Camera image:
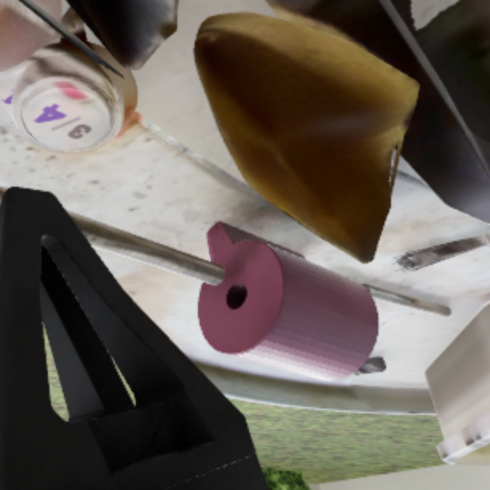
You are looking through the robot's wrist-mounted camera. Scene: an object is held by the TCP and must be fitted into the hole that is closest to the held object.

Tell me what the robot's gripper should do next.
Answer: Tilt the object's rear end 11° further from the camera, pivoting on its leading end. Move the object 4.8 mm toward the bottom of the picture and 8.0 mm nearer to the camera. Then guide it straight in.
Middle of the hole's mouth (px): [236, 295]
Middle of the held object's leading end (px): [218, 275]
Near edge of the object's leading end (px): [226, 278]
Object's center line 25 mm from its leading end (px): [171, 257]
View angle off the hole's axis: 48°
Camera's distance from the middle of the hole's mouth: 18.4 cm
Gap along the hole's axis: 3.5 mm
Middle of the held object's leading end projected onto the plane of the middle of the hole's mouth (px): [226, 278]
